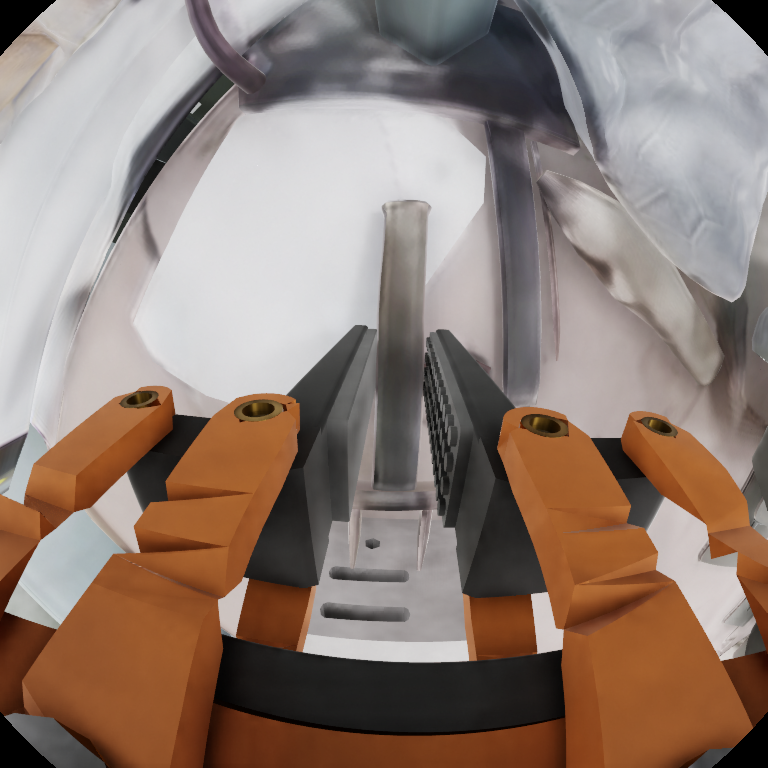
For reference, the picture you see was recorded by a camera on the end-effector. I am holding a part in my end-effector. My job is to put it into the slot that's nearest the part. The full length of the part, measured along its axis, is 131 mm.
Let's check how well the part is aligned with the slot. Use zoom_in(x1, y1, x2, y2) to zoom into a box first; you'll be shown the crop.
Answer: zoom_in(240, 280, 580, 620)
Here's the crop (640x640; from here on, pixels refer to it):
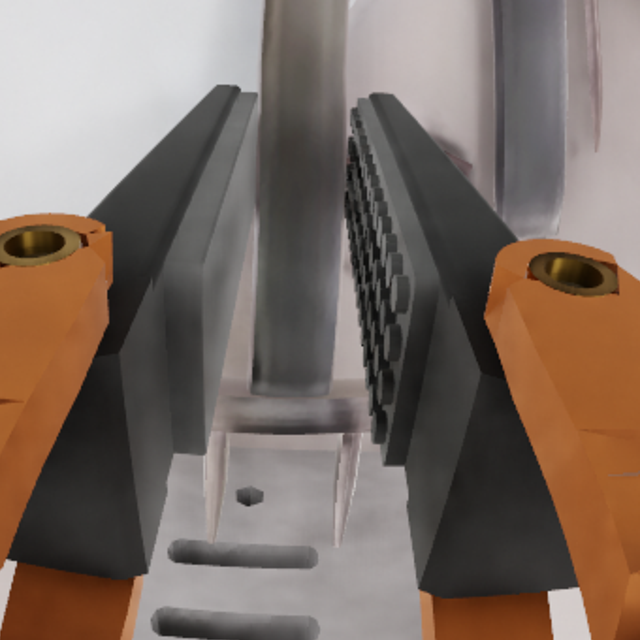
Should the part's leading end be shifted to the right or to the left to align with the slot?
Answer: Left
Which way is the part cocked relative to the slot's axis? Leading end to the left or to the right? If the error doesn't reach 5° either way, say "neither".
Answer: neither
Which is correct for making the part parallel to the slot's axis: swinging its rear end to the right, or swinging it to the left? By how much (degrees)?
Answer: 1° left
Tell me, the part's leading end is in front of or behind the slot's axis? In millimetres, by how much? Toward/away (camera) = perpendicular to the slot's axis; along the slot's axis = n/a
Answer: 0.7 mm in front
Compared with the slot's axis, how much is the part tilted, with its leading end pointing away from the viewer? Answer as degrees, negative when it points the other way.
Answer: -14
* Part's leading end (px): (274, 545)
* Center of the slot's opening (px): (242, 555)
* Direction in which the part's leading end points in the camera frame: [-0.04, 1.00, 0.03]
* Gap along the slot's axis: 4.0 mm
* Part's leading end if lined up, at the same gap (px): (242, 542)
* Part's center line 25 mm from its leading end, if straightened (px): (277, 448)
